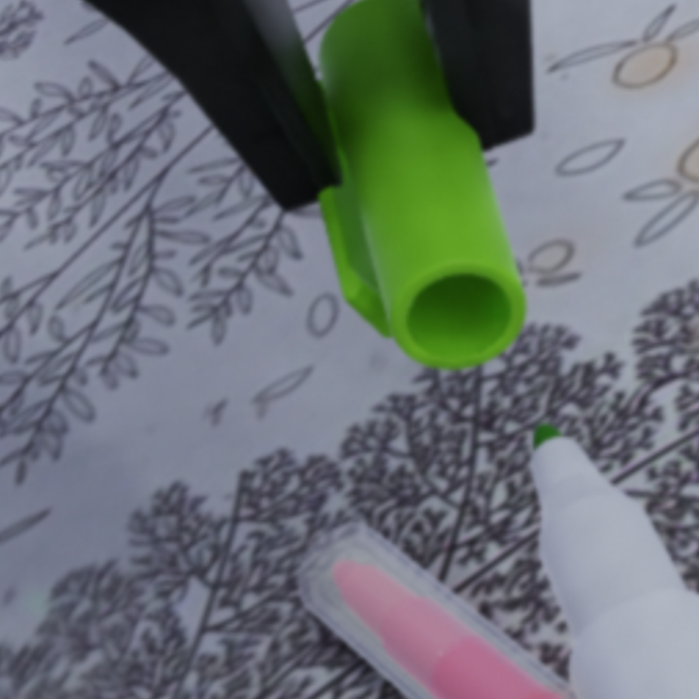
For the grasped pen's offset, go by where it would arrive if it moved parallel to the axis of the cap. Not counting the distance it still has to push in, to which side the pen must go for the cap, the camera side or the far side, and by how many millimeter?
To the far side, 9.3 mm.
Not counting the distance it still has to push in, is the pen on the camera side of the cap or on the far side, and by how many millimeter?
On the camera side, 9.3 mm.
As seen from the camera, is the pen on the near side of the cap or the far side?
near
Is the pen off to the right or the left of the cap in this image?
The right
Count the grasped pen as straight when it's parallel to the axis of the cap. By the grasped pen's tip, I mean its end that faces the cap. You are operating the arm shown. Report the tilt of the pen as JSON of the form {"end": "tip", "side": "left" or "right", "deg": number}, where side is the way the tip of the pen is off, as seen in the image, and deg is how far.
{"end": "tip", "side": "left", "deg": 6}
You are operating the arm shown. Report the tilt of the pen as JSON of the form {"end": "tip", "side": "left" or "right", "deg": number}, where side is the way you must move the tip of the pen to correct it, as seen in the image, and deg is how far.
{"end": "tip", "side": "right", "deg": 6}
